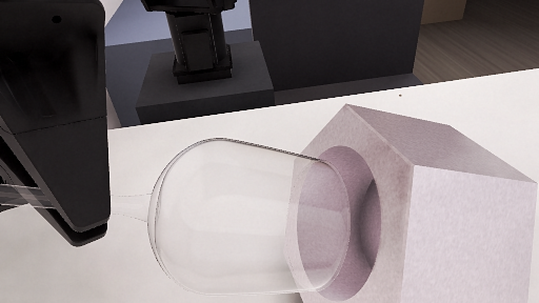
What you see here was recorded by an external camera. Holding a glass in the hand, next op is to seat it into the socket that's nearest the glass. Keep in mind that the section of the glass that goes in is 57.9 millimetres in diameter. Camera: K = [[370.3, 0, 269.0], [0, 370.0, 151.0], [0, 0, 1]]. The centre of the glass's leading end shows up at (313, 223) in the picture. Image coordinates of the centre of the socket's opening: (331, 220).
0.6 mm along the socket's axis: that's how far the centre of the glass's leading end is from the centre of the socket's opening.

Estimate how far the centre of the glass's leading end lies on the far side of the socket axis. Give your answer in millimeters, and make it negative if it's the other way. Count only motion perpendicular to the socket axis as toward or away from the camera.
+12.7
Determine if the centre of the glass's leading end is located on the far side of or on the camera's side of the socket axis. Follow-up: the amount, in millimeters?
Far side, 12.7 mm
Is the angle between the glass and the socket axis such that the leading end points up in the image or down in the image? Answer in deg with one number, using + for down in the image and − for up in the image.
+1
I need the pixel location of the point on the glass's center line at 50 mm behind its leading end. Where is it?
(196, 212)
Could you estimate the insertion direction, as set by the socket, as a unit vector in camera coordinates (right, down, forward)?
[0.92, 0.13, 0.37]
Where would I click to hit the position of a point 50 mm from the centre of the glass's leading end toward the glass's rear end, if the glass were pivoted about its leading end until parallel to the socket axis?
(196, 215)
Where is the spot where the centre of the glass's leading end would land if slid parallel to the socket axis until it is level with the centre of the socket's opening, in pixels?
(315, 223)
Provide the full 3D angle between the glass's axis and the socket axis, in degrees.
1 deg
